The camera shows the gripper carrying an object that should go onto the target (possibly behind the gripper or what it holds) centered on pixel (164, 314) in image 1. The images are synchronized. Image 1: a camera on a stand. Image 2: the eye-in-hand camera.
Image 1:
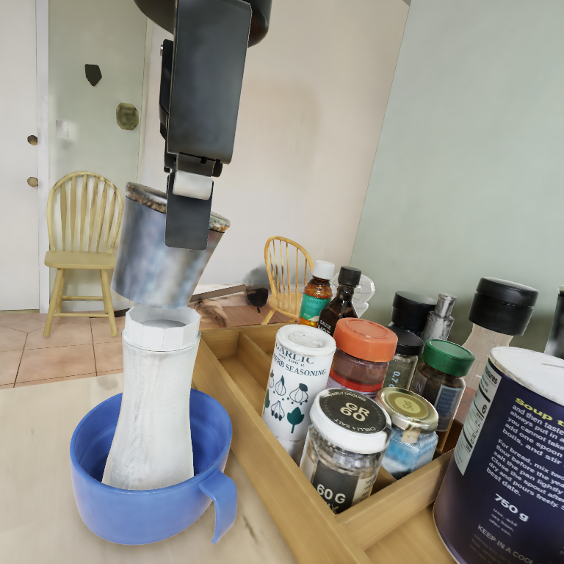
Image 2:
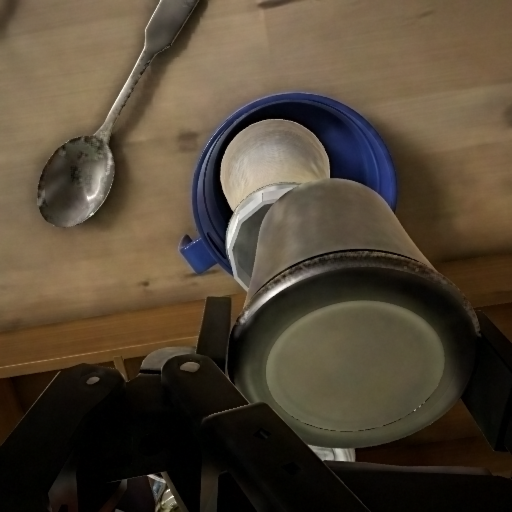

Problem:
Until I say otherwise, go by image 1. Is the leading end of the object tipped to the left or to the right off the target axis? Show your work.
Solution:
Leading end at (151, 293)
30 mm back along its center line: (165, 250)
If it were straight, that would be at (155, 248)
The difference has a component of 10.9 px to the right
At about 1.71 px/mm, that's 10.9 / 1.71 = 6.4 mm
Its rear end leans asin(6.4 / 30) = 12° that way, so its leading end points to the left
Answer: Left
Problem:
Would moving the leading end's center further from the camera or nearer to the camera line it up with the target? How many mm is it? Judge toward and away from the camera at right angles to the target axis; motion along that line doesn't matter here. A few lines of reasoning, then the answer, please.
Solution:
Image 1: leading end at (151, 293), target at (164, 314)
Image 2: leading end at (327, 241), target at (288, 254)
Let g be the gap along the axis, d the offset away from image 1's camera, and s the offset to the right in image 1
s ≈ -8.9 mm
In image 1 it looks 12.8 mm out along the axis: 0.92 g + 0.38 d + 0.01 s = 12.8
In image 2 it looks 14.0 mm across the axis (right is positive): 0.97 d - 0.25 s = 14.0
Solving: g = 9.0 mm, d = 12.1 mm
Answer: Nearer, 12.1 mm
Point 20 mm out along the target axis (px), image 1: (167, 284)
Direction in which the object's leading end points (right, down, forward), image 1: [-0.37, 0.92, 0.15]
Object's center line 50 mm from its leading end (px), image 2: (347, 336)
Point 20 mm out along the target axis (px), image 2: (291, 274)
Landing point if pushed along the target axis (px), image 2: (324, 233)
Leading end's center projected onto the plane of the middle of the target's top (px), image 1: (150, 306)
